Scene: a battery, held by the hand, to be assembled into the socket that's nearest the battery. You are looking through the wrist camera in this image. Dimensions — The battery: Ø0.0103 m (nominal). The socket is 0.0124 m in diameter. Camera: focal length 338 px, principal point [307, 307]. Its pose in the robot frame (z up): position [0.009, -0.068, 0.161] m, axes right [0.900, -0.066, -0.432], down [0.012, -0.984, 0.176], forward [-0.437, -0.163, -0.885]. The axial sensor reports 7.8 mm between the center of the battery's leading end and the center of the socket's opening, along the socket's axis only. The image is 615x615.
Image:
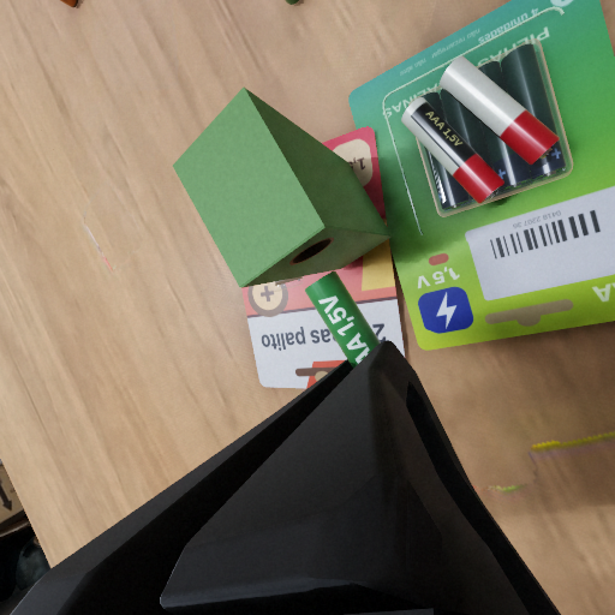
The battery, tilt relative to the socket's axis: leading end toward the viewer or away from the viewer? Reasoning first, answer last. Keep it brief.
If it were straight, the battery would be seen about 83° from end-on
It's seen about 88° from end-on
Its back end leans 88 - 83 = 5° away from the viewer, so its leading end points toward the viewer
Answer: Toward

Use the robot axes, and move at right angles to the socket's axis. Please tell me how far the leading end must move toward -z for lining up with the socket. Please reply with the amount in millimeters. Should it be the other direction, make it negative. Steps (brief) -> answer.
Move to the right ≈ 2.1 mm, along [0.81, 0.44, -0.39]
Move away from the viewer ≈ -0.4 mm, along [-0.34, -0.19, -0.92]
z: 2.1 × -0.39 + -0.4 × -0.92 = -0.5 mm
Answer: 0.5

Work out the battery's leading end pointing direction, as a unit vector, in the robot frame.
[-0.48, 0.87, 0.09]

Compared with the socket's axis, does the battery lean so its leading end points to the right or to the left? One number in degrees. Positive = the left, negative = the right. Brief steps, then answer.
Leading end at [319, 279]
20 mm back along its center line: [357, 340]
If it were straight, that would be at [355, 342]
The difference has a component of 2.8 px to the right
At about 3.61 px/mm, that's 2.8 / 3.61 = 0.8 mm
Its back end leans asin(0.8 / 20) = 2° that way, so its leading end points to the left
Answer: 2

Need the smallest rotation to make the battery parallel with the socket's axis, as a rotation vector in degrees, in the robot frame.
[-4, -2, 0]

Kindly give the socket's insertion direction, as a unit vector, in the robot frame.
[-0.48, 0.88, 0.00]

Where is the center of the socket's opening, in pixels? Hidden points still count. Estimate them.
[311, 251]

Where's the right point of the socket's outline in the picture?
[331, 240]

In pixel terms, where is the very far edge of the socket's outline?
[313, 255]

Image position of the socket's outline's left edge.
[292, 262]

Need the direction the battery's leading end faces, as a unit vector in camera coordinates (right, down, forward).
[-0.53, -0.85, -0.01]

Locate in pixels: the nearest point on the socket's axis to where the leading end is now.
[325, 275]

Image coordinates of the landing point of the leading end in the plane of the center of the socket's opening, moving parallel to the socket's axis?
[305, 255]
